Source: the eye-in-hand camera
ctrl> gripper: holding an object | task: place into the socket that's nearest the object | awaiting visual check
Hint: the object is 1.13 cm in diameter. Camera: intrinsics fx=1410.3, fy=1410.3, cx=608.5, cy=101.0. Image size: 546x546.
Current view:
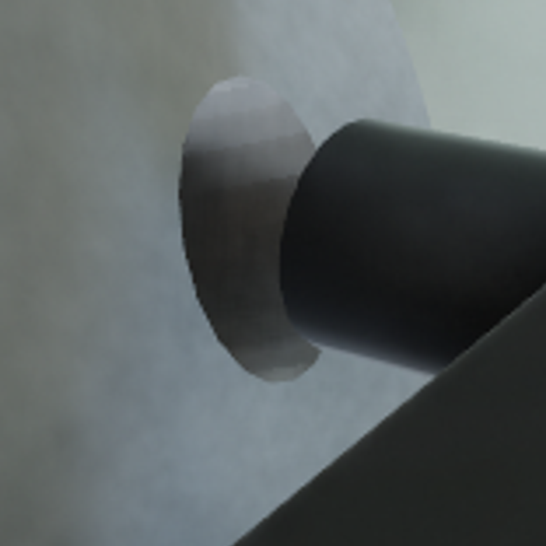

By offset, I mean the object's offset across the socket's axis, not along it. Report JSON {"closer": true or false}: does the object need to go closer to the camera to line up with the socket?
{"closer": false}

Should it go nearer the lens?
No

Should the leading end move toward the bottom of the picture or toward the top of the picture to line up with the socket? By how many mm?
1.1 mm up

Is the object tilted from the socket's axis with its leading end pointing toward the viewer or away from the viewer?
Away

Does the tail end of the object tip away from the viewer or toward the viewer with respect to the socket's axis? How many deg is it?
10° toward

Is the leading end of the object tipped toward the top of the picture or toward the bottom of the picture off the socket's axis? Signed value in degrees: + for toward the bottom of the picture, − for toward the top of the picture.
-19

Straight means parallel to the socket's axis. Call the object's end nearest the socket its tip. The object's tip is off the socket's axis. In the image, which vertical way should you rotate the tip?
Down

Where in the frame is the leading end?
(352, 233)

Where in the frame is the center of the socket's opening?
(267, 227)

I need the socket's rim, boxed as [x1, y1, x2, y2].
[178, 76, 340, 383]

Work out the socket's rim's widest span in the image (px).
308

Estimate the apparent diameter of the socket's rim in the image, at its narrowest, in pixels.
155

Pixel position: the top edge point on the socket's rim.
(242, 75)

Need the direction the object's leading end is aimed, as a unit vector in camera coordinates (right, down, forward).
[-0.90, -0.15, 0.41]

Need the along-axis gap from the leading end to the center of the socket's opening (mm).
6.9

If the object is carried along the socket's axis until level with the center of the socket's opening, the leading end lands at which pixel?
(228, 255)

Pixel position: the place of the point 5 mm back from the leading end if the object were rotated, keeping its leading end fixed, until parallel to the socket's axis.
(447, 216)

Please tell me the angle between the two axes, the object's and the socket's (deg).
21
